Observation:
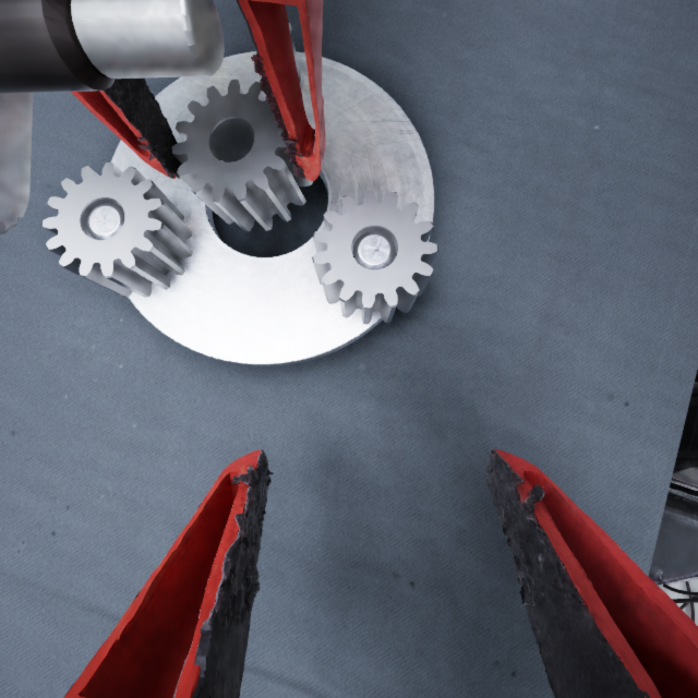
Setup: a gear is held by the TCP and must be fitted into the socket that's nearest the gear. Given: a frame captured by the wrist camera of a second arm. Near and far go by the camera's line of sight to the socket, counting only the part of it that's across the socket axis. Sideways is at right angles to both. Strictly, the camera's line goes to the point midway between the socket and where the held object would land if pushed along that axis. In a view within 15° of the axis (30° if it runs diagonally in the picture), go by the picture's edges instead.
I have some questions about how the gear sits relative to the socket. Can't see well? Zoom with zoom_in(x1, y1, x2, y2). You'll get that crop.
zoom_in(130, 100, 370, 340)
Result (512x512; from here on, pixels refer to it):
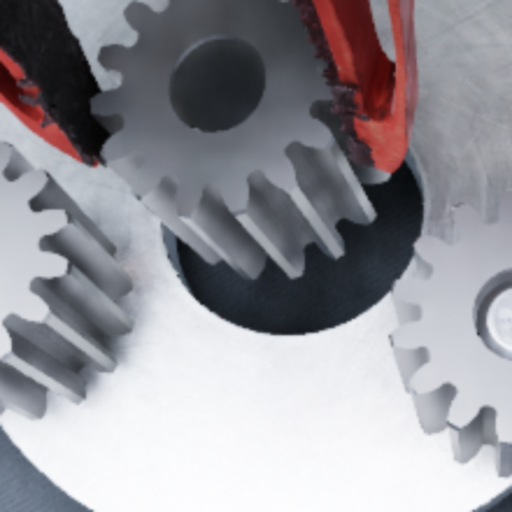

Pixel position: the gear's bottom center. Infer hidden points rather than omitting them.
(277, 168)

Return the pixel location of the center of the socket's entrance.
(292, 208)

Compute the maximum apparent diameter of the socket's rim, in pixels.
263

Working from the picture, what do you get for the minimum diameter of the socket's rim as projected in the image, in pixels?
243

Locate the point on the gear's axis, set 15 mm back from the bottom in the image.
(244, 122)

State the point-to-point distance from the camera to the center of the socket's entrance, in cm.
18.0 cm

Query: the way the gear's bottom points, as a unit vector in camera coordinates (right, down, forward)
[0.14, 0.09, 0.99]

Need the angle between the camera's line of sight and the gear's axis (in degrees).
34.2

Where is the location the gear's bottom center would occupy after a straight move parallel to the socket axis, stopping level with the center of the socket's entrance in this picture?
(290, 197)

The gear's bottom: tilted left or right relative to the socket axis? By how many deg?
7.4° right

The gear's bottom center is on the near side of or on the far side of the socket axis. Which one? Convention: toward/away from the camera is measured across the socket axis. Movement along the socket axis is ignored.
Far side
